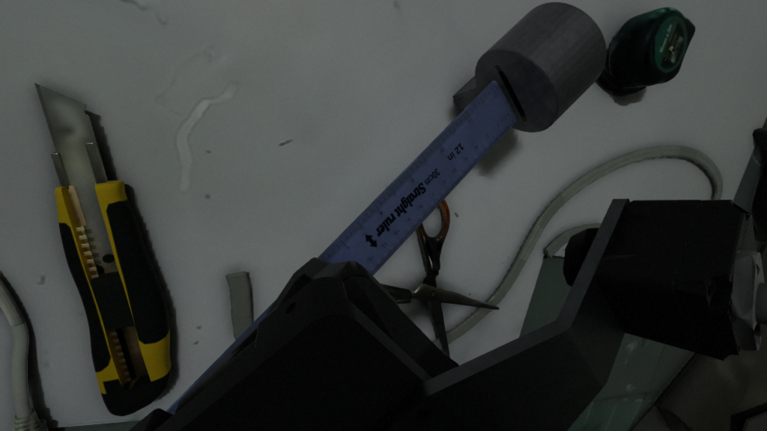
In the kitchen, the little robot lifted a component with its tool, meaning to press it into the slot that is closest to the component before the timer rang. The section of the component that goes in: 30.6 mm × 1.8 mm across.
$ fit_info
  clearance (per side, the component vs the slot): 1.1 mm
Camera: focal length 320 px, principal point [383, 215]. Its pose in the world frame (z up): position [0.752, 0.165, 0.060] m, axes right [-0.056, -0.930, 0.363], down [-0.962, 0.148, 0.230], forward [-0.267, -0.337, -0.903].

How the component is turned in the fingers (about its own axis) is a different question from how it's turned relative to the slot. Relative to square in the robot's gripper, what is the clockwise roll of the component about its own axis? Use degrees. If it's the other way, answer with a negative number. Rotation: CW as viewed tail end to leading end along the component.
-1
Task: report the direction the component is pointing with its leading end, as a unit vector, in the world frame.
[0.59, -0.80, -0.09]
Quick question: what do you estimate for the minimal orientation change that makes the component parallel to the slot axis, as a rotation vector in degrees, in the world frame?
[-4, -3, 0]
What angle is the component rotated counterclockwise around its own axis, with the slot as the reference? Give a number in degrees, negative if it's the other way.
1
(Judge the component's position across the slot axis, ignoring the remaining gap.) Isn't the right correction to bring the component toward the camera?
Yes
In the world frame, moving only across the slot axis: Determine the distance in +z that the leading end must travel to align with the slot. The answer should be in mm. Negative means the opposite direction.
1.4
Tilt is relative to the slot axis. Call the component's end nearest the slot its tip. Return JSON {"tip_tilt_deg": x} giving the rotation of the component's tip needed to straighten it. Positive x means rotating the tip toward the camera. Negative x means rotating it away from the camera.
{"tip_tilt_deg": 5}
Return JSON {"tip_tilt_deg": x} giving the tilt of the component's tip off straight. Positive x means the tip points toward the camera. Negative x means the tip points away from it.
{"tip_tilt_deg": -5}
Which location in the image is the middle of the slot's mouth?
[512, 94]
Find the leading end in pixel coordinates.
[506, 100]
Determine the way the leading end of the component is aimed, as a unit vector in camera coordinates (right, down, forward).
[0.68, -0.71, 0.19]
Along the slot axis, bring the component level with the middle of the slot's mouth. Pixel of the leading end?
[511, 95]
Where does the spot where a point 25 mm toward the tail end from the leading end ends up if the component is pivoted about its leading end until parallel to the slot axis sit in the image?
[478, 126]
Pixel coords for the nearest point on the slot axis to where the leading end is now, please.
[507, 99]
